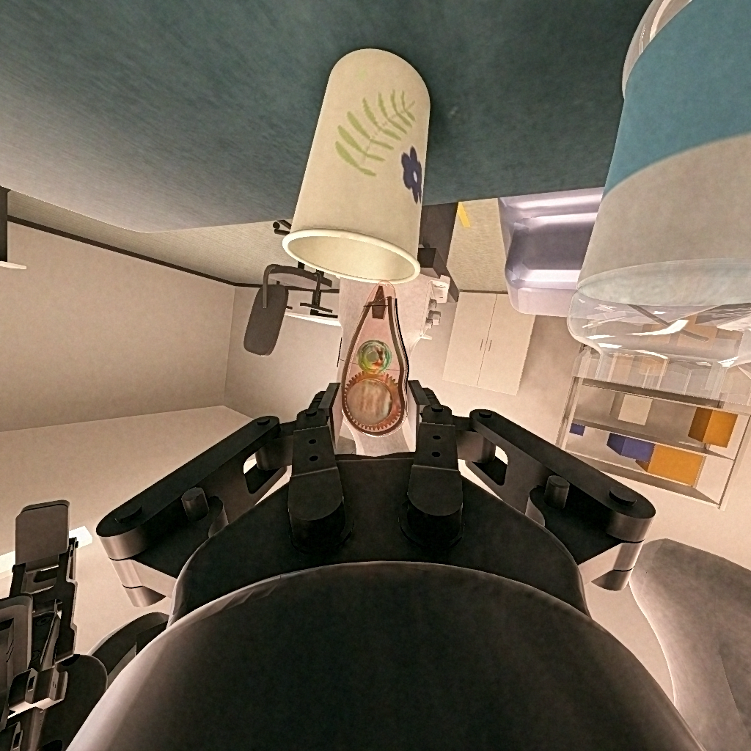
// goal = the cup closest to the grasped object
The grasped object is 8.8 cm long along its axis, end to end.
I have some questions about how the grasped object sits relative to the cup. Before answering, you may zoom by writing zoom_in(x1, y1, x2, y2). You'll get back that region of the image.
zoom_in(210, 100, 580, 470)
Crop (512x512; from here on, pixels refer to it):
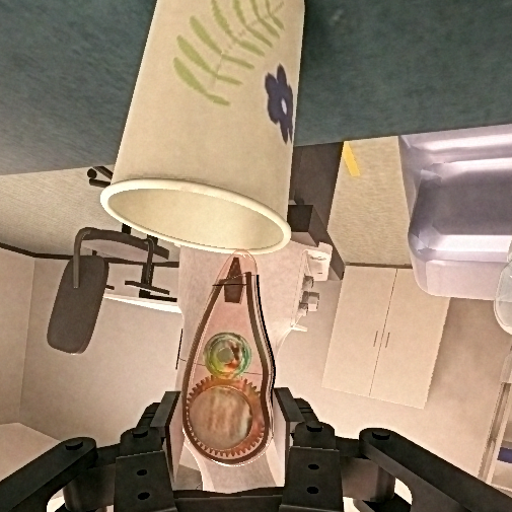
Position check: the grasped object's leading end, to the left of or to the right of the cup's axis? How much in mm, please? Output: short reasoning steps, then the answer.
Leading end at (243,251), cup at (200,228)
Gap along the axis ≈ 6.3 mm
Pushed straight in, it lands at (246,235)
Its miss has a component of 45.9 px to the right
Scale that way ≈ 2.49 px/mm
Offset = 45.9 / 2.49 = 18.4 mm
Answer: 18.4 mm right
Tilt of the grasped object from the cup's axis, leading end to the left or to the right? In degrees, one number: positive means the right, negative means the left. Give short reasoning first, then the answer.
Leading end at (243,251)
50 mm back along its center line: (234,374)
If it were straight, that would be at (222,372)
The difference has a component of 12.2 px to the right
At about 2.36 px/mm, that's 12.2 / 2.36 = 5.2 mm
Its back end leans asin(5.2 / 50) = 6° that way, so its leading end points to the left
Answer: -6
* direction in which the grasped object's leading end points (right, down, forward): [0.07, -0.99, -0.13]
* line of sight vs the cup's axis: 75°
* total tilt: 6°
